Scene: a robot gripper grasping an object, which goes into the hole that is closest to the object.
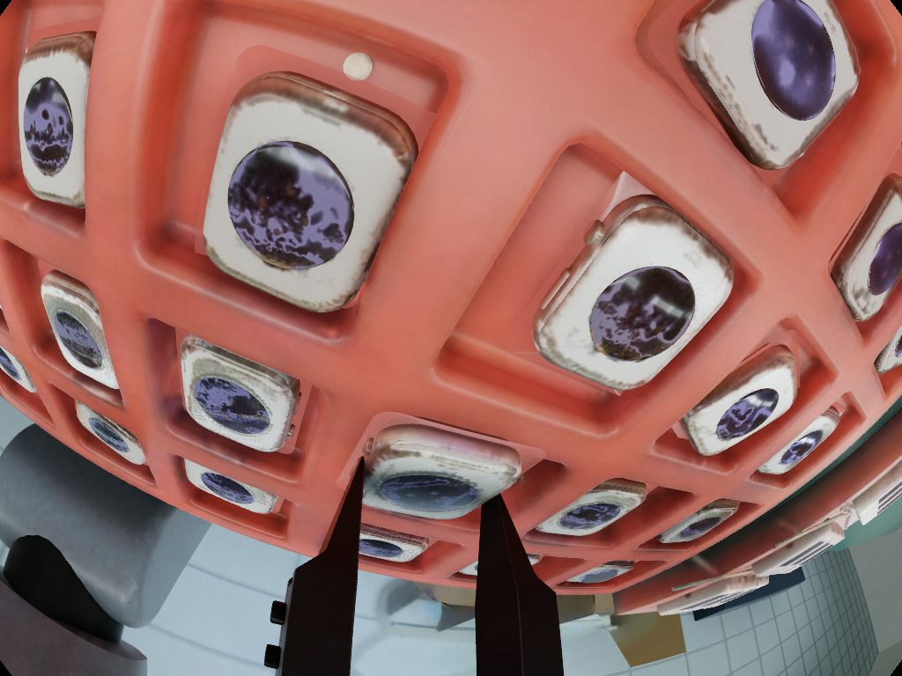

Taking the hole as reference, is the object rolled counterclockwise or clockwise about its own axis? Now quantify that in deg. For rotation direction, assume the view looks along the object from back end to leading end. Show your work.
Across its leading end, its midline runs from (363, 445) to (491, 475)
Matched to the hole, that would run from (362, 445) to (491, 474)
So it's rolled about 0°
Answer: 0°
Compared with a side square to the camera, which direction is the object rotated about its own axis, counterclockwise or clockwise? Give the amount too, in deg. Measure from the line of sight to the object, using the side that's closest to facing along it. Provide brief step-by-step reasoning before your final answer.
Across its leading end, its midline runs from (363, 445) to (491, 475)
Square to the camera, that would run from (361, 456) to (499, 464)
So it's rolled about 21° clockwise
Answer: clockwise, 21°
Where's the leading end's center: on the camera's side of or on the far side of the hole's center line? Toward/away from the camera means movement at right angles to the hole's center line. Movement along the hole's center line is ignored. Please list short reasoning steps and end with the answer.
Leading end at (430, 462), hole at (452, 490)
Gap along the axis ≈ 2.4 mm
Pushed straight in, it lands at (431, 454)
Its miss has a component of 34.1 px towards the camera
Scale that way ≈ 1.62 px/mm
Offset = 34.1 / 1.62 = 21.0 mm
Answer: camera's side
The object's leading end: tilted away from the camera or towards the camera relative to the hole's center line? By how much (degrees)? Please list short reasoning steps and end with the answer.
If it were straight, the object would be seen about 58° from end-on
It's seen about 64° from end-on
Its back end leans 64 - 58 = 6° away from the camera, so its leading end points towards the camera
Answer: towards, 6°
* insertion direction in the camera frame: [0.03, -0.63, 0.77]
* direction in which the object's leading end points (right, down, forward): [0.02, -0.71, 0.71]
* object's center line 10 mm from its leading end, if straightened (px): (428, 493)
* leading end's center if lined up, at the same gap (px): (452, 496)
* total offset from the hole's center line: 22.2 mm
